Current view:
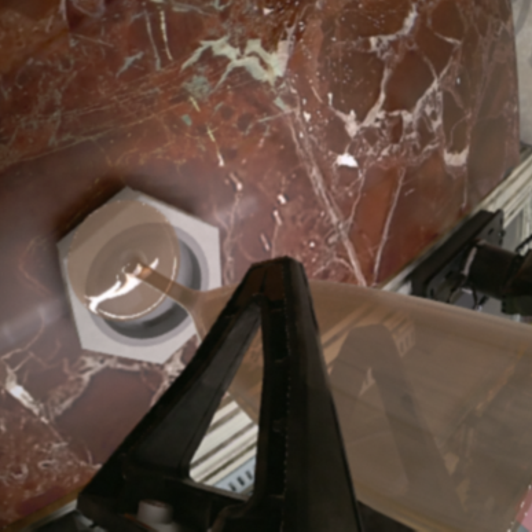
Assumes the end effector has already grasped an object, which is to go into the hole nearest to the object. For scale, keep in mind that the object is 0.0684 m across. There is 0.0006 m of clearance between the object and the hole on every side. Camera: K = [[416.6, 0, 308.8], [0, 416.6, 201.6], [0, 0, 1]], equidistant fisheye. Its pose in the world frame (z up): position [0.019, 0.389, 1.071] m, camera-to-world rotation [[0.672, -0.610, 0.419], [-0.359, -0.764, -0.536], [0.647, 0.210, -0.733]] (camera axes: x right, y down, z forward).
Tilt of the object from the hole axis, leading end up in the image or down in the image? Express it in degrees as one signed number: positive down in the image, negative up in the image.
5
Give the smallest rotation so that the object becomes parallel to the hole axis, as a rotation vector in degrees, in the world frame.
[2, -8, 0]
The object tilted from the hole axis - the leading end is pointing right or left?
left
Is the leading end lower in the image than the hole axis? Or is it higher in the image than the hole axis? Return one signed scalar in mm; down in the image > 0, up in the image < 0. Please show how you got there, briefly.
Leading end at (125, 261), hole at (150, 288)
Gap along the axis ≈ 6.9 mm
Pushed straight in, it lands at (122, 257)
Its miss has a component of 36.5 px up in the image
Scale that way ≈ 1.57 px/mm
Offset = 36.5 / 1.57 = 23.2 mm
=> -23.2
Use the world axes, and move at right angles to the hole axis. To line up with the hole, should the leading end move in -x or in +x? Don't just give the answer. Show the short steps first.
Move right ≈ 13.9 mm, along [0.88, -0.47, 0.00]
Move down in the image ≈ 23.2 mm, along [-0.47, -0.88, 0.00]
x: 13.9 × 0.88 + 23.2 × -0.47 = 1.3 mm
=> +x
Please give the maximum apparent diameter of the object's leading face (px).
121 px
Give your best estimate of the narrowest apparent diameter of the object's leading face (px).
109 px
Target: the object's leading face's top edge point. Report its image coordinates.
(115, 201)
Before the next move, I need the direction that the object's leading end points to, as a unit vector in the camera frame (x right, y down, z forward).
[-0.72, -0.10, 0.69]
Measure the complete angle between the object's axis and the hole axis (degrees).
8 degrees
